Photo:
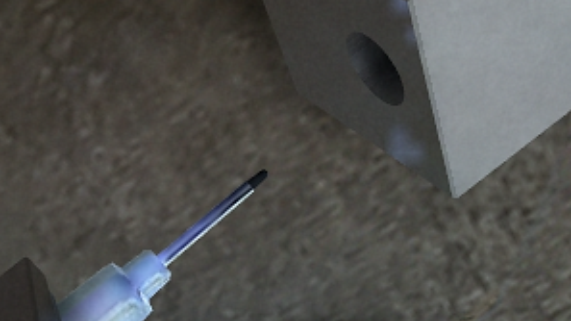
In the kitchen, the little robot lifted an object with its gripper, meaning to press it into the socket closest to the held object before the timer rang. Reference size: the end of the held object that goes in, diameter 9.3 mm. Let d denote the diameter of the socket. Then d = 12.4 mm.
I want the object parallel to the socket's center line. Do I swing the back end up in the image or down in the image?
up
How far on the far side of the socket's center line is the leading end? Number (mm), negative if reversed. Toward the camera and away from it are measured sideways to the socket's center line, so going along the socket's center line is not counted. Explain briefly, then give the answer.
Leading end at (267, 171), socket at (374, 69)
Gap along the axis ≈ 21.9 mm
Pushed straight in, it lands at (390, 80)
Its miss has a component of 5.9 px closer to the camera
Scale that way ≈ 2.88 px/mm
Offset = 5.9 / 2.88 = 2.0 mm
=> -2.0
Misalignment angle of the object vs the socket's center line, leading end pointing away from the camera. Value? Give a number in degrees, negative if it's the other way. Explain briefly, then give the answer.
If it were straight, the object would be seen about 77° from end-on
It's seen about 80° from end-on
Its back end leans 80 - 77 = 3° farther from the camera, so its leading end points closer to the camera
=> -3
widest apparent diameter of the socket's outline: 87 px
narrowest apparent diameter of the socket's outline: 35 px
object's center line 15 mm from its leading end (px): (183, 242)
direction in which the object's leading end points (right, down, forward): [0.76, -0.65, 0.09]
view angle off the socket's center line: 67°
